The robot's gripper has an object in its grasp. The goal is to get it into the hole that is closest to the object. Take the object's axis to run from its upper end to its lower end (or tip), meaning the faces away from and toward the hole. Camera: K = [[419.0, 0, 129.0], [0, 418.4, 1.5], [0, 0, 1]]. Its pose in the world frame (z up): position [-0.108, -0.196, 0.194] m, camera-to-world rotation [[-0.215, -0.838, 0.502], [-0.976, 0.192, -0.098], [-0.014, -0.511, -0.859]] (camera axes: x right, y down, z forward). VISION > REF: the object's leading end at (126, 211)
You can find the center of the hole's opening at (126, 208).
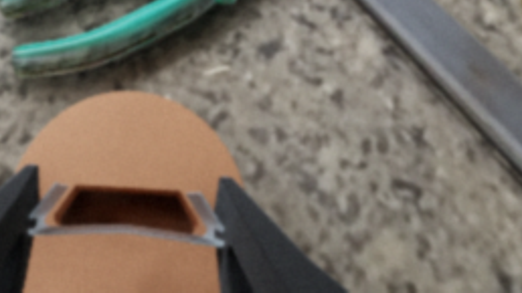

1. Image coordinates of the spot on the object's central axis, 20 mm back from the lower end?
(126, 213)
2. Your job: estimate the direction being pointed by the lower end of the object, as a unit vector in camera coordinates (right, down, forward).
[-0.01, 0.43, 0.90]
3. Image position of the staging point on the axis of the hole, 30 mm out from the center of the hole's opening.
(124, 198)
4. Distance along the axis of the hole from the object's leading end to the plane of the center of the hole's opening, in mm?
Hard to tell when looking along the axis: probably 16 to 33 mm. A side view would help.
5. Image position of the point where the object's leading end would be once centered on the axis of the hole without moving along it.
(125, 200)
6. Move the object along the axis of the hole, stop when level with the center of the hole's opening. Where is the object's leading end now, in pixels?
(127, 217)
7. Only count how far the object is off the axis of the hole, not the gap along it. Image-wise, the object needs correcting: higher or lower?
Higher
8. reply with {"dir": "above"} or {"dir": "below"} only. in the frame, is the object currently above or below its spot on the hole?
{"dir": "below"}
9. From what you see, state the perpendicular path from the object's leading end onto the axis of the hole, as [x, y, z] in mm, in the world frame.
[2.6, -0.2, 0.0]
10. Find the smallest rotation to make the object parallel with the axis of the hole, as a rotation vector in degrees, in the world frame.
[0, 6, 0]
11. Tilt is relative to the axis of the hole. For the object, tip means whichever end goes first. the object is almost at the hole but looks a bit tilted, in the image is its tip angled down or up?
its tip is angled up.
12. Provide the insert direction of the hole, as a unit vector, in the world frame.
[0.00, 0.00, -1.00]
